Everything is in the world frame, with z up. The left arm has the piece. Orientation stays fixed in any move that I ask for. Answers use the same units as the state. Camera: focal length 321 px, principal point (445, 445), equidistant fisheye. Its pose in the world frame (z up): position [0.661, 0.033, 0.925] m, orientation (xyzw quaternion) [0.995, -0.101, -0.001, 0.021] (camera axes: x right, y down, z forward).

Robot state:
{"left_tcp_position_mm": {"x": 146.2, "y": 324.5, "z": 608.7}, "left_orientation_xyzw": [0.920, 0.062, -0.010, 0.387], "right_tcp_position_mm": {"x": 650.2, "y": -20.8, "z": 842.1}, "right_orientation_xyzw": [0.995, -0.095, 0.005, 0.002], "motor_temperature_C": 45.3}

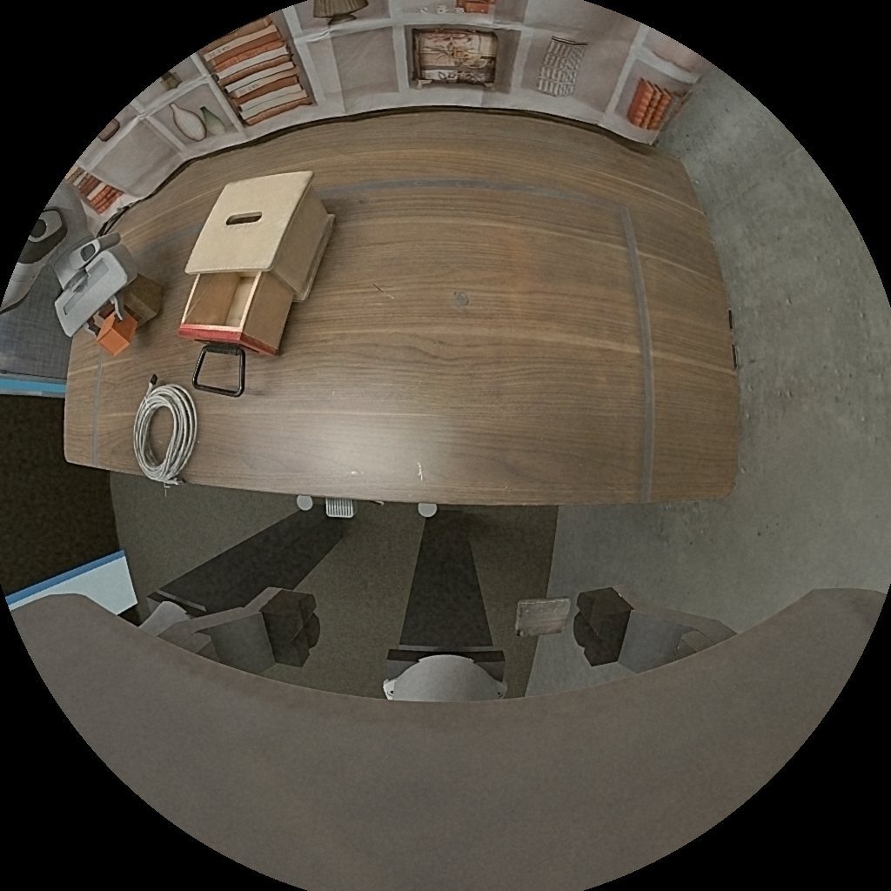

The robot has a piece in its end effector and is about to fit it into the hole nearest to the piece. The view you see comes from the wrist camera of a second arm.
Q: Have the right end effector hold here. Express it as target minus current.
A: {"x": 0.0, "y": 0.0, "z": 0.0}
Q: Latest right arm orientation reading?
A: [0.995, -0.095, 0.005, 0.002]
